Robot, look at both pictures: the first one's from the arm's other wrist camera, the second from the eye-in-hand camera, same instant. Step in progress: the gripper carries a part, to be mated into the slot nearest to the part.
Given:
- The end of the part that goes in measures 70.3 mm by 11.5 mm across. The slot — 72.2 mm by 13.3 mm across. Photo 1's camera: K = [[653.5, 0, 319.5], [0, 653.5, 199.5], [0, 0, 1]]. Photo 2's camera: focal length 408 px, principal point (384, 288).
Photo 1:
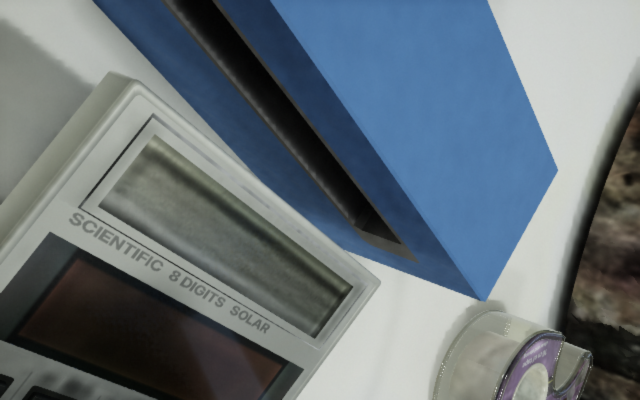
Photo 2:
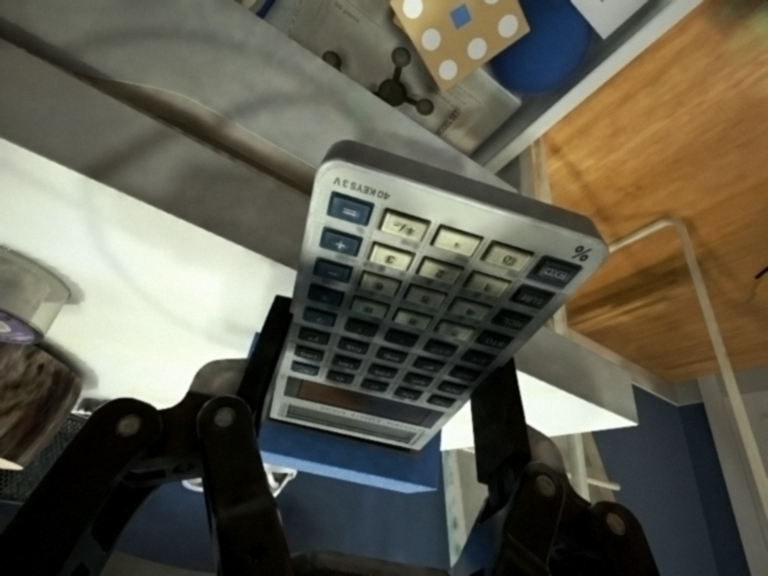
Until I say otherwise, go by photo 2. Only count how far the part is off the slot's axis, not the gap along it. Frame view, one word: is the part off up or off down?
down
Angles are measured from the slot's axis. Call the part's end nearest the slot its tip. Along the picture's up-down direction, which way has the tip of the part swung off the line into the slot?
Downward
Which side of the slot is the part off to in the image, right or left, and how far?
Left, 1.3 mm
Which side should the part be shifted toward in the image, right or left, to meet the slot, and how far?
Right, 1.3 mm
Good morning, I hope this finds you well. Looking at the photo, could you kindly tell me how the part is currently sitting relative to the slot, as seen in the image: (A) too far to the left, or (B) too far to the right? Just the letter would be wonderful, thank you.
A
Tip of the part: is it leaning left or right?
Right.
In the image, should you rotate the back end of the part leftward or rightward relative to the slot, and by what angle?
Rightward, 4°
